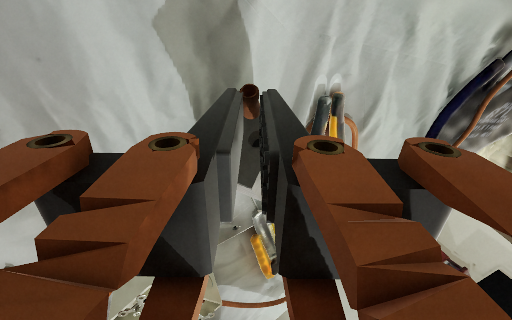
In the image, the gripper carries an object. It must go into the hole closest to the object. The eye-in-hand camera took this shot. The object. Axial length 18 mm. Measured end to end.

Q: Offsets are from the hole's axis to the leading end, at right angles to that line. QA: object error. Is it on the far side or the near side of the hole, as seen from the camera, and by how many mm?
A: Far side, 3 mm

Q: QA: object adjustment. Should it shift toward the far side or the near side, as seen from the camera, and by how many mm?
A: Near side, 3 mm

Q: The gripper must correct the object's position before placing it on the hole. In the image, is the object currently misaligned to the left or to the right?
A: To the right

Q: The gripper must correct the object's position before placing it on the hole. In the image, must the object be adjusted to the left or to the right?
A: To the left

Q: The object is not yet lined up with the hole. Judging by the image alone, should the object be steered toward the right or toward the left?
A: Toward the left

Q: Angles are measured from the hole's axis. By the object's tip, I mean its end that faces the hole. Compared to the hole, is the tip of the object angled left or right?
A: Left.

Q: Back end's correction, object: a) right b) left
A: b
